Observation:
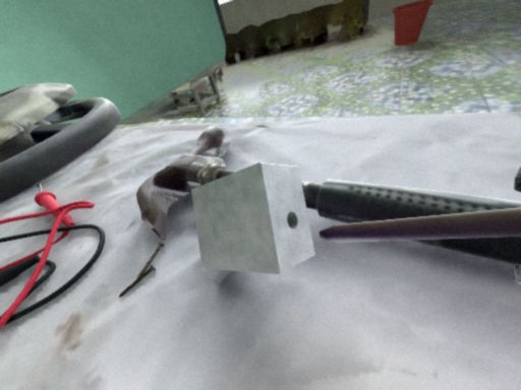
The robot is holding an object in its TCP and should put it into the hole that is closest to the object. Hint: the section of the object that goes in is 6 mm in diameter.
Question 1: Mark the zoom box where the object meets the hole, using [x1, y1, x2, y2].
[260, 160, 420, 320]
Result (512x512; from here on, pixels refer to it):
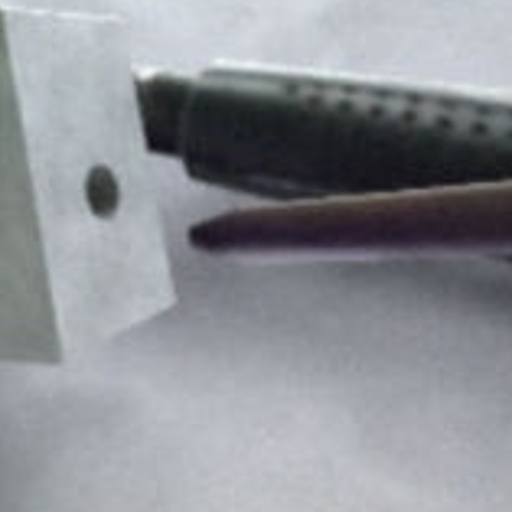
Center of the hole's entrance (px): [102, 192]
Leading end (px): [195, 237]
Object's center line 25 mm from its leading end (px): [454, 221]
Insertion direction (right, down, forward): [-0.72, 0.19, 0.67]
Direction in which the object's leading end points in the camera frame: [-0.72, 0.18, 0.67]
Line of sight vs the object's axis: 61°
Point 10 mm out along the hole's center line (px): [179, 182]
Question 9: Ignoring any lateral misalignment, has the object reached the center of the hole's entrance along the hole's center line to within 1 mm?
No
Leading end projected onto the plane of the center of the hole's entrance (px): [129, 242]
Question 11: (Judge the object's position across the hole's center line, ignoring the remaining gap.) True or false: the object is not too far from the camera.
False
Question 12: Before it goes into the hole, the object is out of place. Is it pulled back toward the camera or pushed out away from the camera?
Pushed out
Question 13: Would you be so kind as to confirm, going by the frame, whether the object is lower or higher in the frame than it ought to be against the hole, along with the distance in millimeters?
Lower, 6.2 mm
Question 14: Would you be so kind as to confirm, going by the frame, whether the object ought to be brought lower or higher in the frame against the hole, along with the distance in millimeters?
Higher, 6.2 mm
